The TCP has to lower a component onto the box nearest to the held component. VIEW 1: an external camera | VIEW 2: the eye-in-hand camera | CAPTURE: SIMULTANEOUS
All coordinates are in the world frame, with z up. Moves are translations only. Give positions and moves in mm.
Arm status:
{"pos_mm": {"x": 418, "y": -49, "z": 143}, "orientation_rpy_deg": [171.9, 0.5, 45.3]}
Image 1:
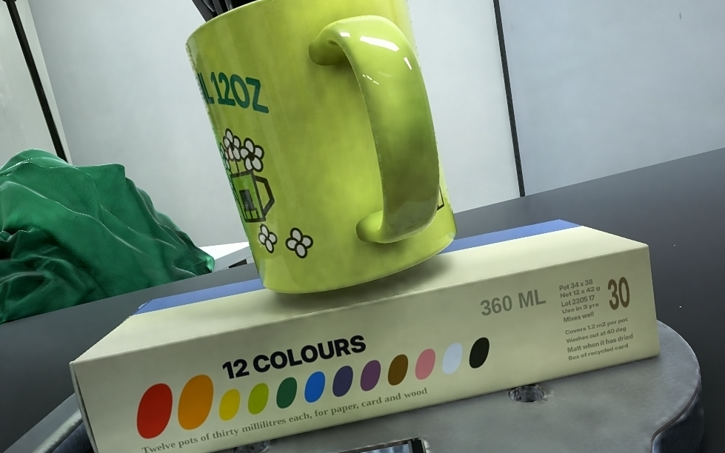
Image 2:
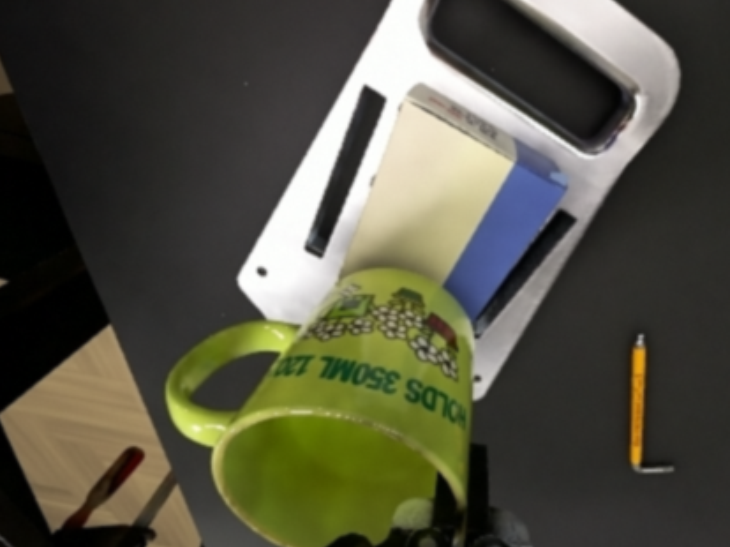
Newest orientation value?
[171.9, 0.5, 45.3]
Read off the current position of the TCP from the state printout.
{"x": 418, "y": -49, "z": 143}
